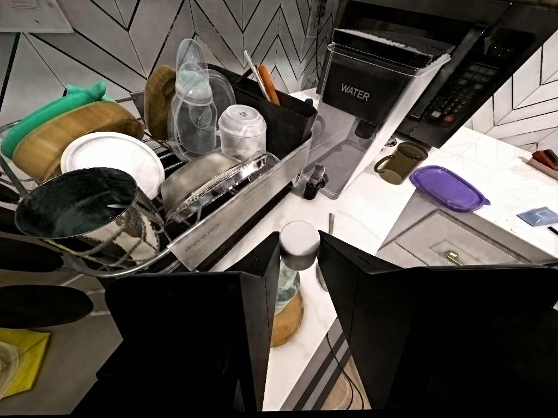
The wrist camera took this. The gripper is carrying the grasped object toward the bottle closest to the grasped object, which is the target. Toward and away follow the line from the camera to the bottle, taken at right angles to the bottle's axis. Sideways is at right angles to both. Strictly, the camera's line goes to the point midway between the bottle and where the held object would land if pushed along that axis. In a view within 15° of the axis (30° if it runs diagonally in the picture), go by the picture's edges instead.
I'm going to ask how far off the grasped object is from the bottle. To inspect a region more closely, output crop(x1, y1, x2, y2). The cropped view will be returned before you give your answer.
crop(240, 210, 340, 310)
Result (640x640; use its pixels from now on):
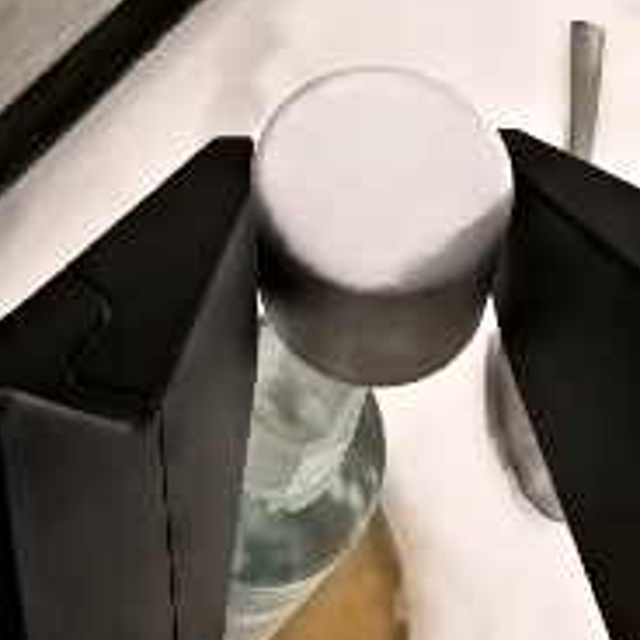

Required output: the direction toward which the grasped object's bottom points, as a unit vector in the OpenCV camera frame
[0.05, 0.63, 0.77]

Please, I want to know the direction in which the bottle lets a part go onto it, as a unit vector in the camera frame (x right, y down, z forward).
[-0.12, 0.61, 0.79]

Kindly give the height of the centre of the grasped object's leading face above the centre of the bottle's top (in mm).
34.8 mm

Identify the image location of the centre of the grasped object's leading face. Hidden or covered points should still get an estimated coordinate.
(371, 274)

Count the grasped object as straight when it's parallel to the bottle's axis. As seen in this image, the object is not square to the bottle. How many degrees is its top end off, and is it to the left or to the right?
9 degrees, to the left

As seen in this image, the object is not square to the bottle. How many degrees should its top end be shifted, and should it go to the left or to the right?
9 degrees, to the right

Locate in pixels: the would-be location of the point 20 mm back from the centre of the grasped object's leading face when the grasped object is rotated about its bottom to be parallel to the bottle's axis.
(421, 181)

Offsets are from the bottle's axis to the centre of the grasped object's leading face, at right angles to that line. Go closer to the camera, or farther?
Closer.

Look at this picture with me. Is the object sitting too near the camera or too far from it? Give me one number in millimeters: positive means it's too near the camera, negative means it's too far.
-1.0 mm

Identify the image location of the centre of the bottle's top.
(298, 384)

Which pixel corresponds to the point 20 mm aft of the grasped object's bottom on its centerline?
(381, 175)

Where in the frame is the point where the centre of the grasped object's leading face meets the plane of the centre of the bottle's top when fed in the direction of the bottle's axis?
(312, 383)
